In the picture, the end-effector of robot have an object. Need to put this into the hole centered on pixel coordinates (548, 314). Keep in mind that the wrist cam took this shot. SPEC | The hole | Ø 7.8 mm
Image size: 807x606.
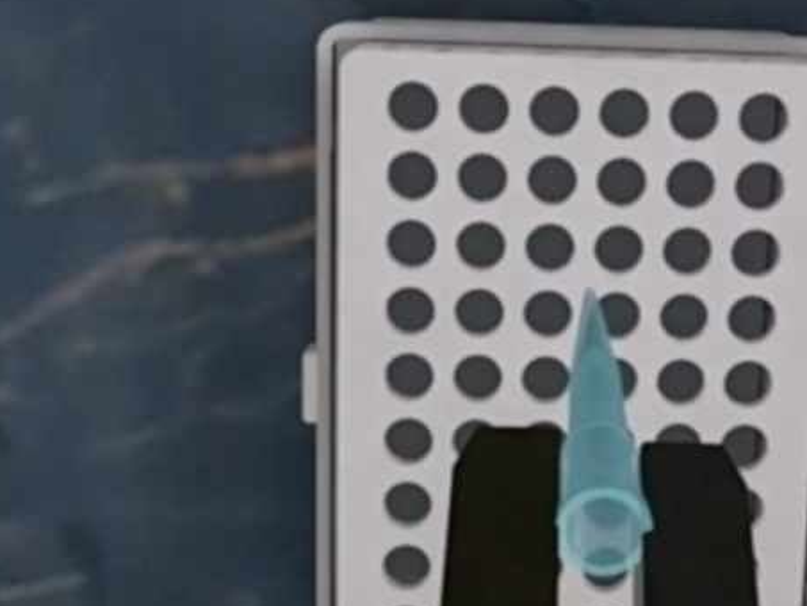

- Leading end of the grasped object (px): (589, 292)
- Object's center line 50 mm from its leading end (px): (598, 442)
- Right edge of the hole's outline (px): (573, 314)
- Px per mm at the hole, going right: 6.5
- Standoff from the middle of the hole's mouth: 12 mm
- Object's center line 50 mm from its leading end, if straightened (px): (606, 408)
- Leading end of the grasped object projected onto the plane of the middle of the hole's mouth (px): (587, 273)
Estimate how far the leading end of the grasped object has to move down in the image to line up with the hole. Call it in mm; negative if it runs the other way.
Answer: 7
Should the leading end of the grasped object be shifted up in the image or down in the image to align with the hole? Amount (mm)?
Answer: Down, 7 mm
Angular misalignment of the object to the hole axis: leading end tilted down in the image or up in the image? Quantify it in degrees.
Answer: Up, 5°
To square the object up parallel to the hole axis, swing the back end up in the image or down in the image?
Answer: Up
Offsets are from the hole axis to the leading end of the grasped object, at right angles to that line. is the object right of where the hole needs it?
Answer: yes
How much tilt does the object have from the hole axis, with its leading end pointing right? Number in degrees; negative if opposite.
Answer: 1
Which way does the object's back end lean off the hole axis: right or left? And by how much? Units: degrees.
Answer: Left, 1°
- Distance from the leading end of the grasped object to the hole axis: 9 mm
